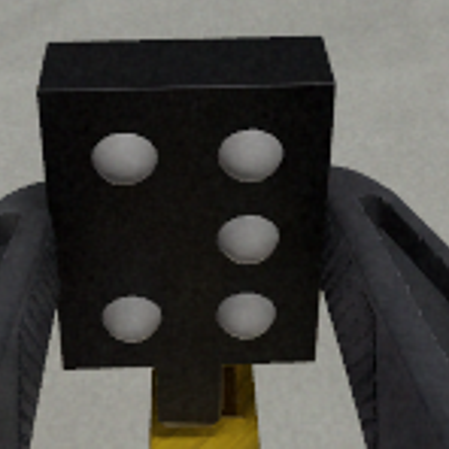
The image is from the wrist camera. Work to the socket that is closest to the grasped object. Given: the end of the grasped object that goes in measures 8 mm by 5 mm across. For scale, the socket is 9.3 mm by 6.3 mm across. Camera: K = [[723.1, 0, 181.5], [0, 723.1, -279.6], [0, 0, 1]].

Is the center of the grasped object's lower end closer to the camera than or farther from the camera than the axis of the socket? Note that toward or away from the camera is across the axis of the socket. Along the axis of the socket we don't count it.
Closer
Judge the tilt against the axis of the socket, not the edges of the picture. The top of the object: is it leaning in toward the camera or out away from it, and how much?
In toward the camera, 8.9 degrees
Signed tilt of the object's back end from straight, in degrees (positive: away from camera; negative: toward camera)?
-8.9°
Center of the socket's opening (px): [203, 385]
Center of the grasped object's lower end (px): [189, 413]
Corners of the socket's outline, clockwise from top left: [166, 358], [238, 357], [242, 413], [165, 415]
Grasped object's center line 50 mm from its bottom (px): [186, 113]
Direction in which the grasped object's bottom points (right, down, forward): [0.01, 0.95, 0.32]
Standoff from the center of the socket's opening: 1.2 mm
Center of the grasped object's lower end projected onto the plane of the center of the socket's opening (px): [189, 420]
